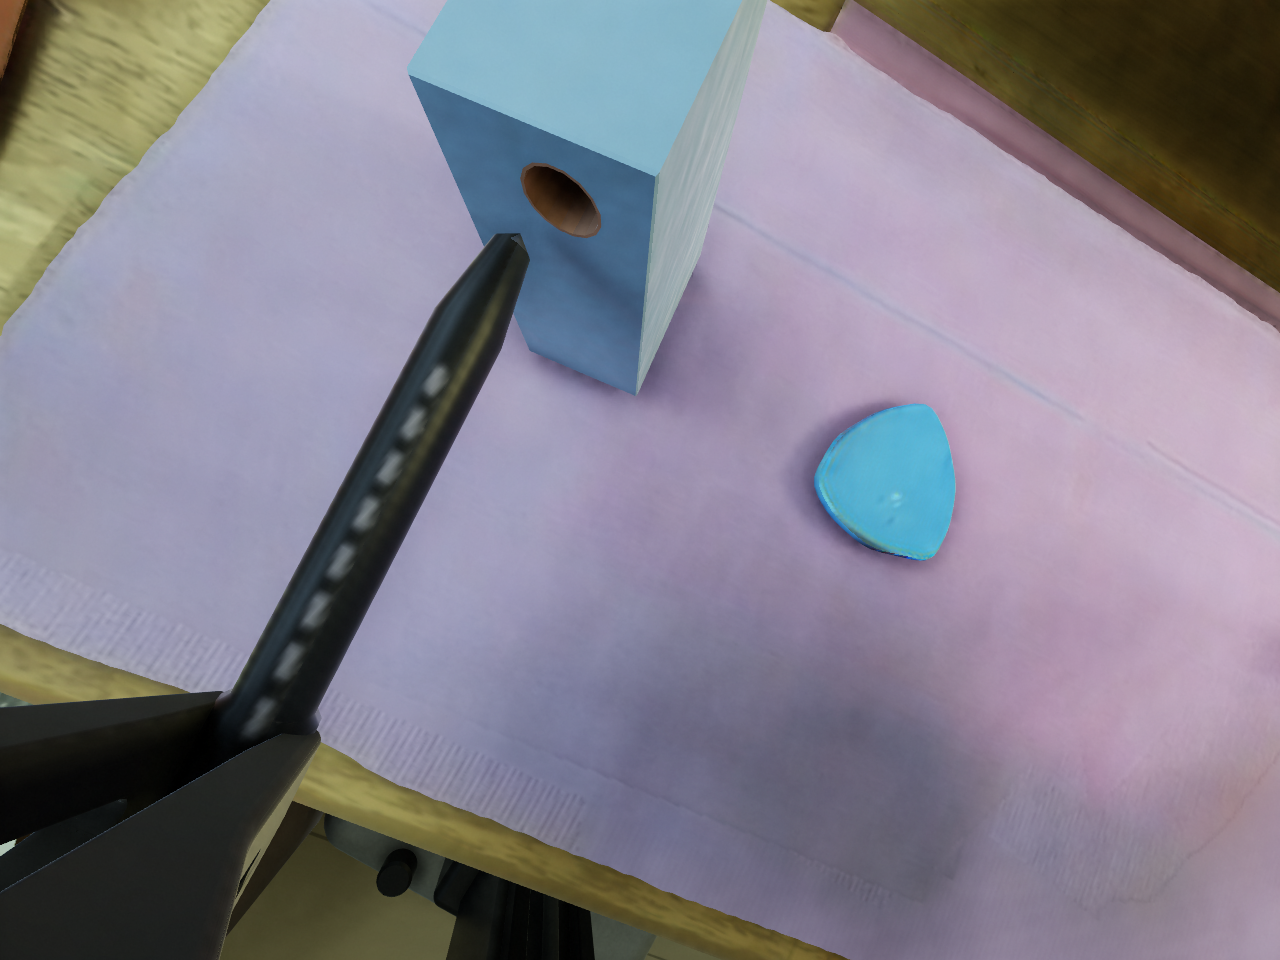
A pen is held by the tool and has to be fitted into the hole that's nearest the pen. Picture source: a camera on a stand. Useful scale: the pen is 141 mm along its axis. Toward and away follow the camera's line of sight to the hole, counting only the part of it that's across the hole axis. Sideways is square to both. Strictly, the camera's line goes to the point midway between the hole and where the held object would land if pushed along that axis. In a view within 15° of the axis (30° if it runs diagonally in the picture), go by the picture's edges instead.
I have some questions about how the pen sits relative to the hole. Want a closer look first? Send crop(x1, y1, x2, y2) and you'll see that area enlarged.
crop(380, 50, 800, 470)
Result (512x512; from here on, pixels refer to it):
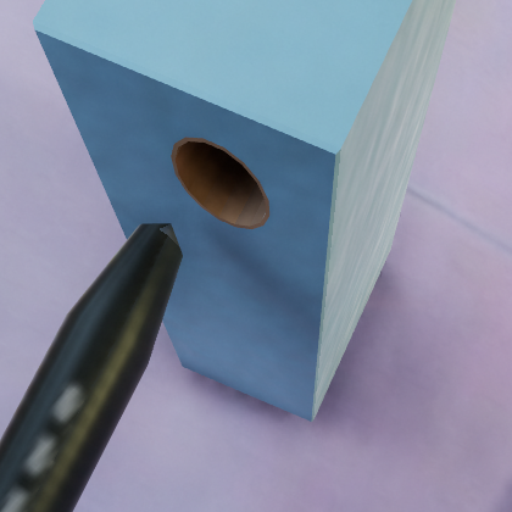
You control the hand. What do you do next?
Swing the pen's rear end 4° closer to the camera, pivoting on its leading end. Shift the pen 3.1 mm right and 7.5 mm closer to the camera. Then slide it straight in.
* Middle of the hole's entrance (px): (221, 186)
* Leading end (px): (170, 223)
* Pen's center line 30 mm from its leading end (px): (59, 434)
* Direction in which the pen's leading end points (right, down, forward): [0.43, -0.90, 0.10]
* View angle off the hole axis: 59°
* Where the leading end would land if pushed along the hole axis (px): (183, 199)
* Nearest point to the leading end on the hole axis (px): (208, 212)
